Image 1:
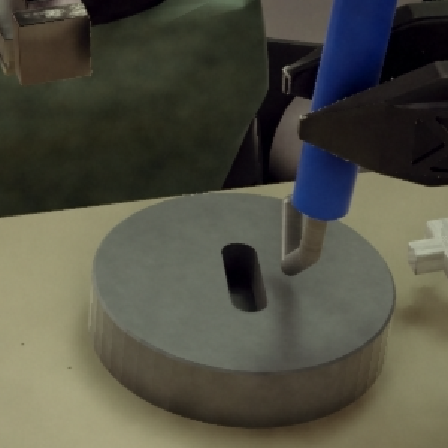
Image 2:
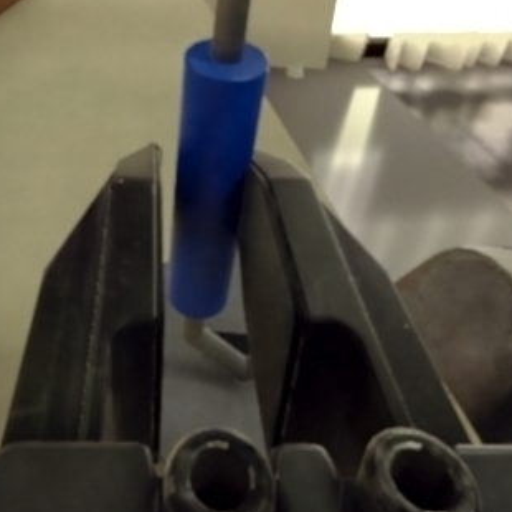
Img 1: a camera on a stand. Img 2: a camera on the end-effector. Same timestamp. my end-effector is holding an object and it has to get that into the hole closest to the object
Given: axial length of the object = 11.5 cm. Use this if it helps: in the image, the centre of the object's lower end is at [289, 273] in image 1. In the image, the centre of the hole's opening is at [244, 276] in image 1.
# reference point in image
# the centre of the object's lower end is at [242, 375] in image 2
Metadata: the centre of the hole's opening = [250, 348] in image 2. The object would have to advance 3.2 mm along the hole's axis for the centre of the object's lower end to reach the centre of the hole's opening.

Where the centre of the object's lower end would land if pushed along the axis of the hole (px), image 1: [287, 284]
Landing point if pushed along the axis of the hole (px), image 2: [240, 384]
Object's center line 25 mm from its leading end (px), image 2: [257, 310]

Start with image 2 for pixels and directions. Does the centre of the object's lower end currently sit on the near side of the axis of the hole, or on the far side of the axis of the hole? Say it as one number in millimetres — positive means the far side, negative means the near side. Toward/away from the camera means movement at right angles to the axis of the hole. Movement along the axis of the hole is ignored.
-10

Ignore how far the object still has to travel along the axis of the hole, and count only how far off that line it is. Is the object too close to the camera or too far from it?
Too close
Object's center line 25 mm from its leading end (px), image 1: [308, 186]
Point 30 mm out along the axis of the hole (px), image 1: [256, 170]
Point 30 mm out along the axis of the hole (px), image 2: [269, 264]

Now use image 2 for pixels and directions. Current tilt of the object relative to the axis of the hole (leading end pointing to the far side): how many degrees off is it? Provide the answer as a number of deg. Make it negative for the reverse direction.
4

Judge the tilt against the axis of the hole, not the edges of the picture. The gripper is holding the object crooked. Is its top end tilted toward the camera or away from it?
toward
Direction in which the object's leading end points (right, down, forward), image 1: [-0.14, 0.80, 0.58]

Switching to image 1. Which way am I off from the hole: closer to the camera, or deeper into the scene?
Closer to the camera.

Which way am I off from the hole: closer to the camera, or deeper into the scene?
Closer to the camera.

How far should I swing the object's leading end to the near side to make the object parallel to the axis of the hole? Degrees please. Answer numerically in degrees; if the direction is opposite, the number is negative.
0

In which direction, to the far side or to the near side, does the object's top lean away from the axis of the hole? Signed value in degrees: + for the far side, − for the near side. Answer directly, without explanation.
0
